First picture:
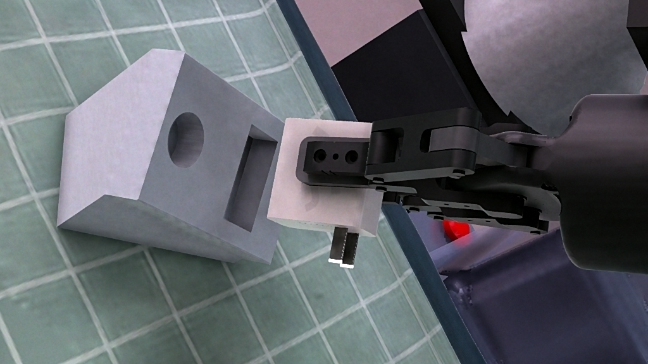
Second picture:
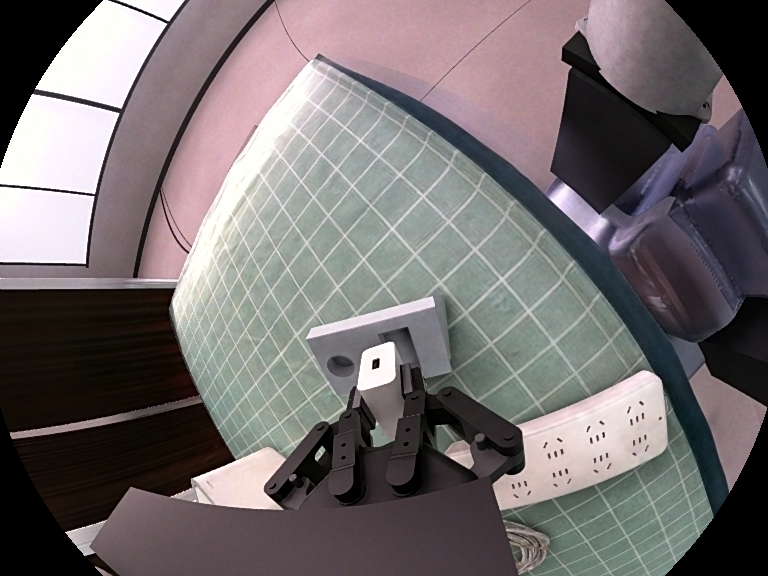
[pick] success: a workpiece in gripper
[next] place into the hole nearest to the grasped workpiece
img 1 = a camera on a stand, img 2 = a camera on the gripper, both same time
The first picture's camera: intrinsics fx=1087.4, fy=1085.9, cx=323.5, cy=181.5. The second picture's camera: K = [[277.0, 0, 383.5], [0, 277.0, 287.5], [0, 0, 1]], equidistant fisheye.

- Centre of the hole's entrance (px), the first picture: (251, 178)
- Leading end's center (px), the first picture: (284, 173)
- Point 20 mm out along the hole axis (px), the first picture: (283, 184)
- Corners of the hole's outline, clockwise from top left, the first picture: (251, 123), (278, 141), (251, 232), (223, 218)
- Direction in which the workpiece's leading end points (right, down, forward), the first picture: [-0.89, -0.08, 0.45]
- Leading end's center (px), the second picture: (389, 370)
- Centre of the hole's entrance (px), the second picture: (401, 353)
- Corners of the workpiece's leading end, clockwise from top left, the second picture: (364, 350), (391, 341), (412, 388), (388, 395)
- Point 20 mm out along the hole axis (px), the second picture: (401, 368)
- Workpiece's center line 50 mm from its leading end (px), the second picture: (390, 413)
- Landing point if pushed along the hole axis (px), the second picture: (390, 352)
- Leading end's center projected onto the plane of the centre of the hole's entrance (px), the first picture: (244, 167)
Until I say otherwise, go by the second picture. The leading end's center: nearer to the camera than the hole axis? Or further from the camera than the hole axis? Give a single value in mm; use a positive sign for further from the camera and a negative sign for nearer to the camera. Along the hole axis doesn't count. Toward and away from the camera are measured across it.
-0.9
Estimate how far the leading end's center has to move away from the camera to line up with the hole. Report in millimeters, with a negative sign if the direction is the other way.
0.9
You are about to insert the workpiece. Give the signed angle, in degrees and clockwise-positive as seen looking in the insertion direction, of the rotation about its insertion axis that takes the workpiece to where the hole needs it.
+4°
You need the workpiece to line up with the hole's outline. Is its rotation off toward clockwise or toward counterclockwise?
It's off toward counterclockwise.
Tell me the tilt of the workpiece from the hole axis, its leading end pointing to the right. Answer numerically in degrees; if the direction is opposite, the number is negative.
-2
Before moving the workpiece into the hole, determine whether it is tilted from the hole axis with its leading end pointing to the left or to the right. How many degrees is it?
Left, 2°
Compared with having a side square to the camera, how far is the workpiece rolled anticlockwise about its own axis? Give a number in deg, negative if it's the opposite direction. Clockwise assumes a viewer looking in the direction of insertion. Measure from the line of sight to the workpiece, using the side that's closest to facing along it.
20
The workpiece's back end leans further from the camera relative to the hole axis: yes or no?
No
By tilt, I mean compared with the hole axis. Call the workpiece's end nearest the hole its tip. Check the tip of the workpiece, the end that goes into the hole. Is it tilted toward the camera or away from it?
Away from it
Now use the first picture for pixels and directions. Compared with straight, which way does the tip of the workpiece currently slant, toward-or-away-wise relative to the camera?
Toward the camera
